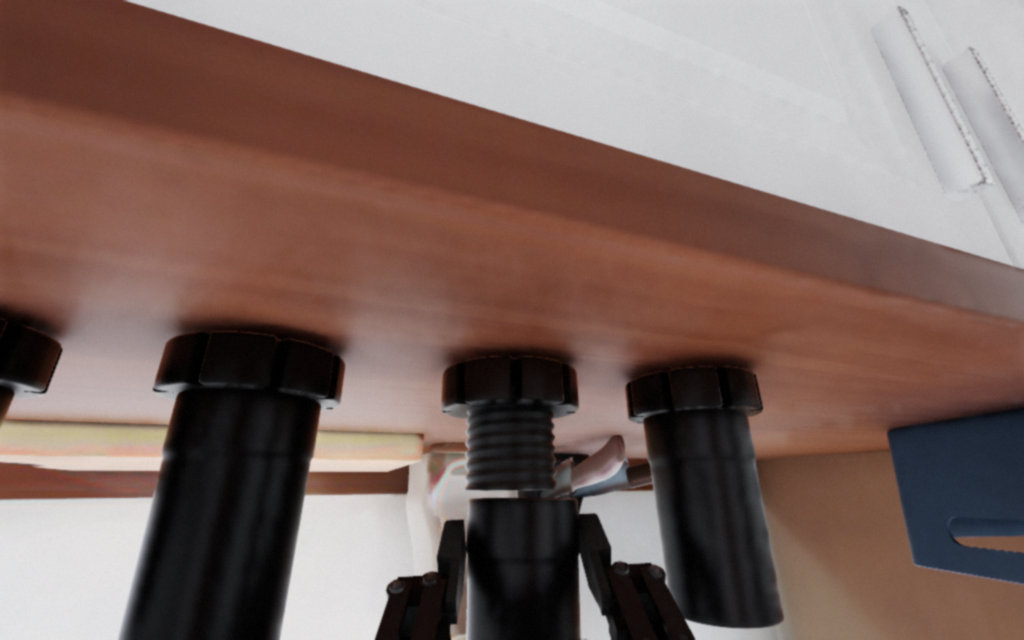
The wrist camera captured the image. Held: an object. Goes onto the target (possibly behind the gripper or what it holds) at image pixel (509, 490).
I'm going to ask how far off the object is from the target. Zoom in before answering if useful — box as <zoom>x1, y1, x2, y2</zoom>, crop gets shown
<zoom>460, 390, 710, 640</zoom>
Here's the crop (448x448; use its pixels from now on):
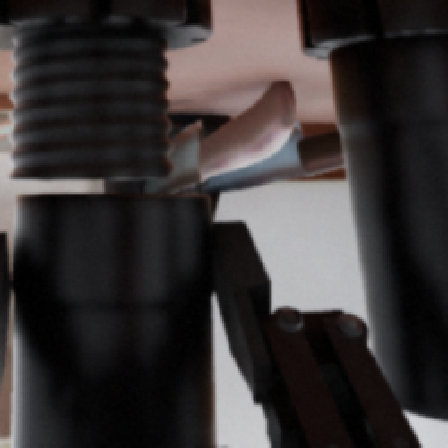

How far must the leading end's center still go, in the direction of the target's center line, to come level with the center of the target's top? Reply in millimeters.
3 mm

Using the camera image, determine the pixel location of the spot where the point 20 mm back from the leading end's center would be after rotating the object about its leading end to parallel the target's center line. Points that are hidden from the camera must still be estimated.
(114, 296)

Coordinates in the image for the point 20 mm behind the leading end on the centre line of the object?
(113, 296)

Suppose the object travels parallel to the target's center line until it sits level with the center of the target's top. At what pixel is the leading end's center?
(112, 179)

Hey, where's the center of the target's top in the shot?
(89, 180)

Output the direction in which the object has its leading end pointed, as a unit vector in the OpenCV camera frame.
[0.00, -0.93, 0.37]

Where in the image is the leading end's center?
(112, 194)

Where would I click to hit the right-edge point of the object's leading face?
(210, 194)
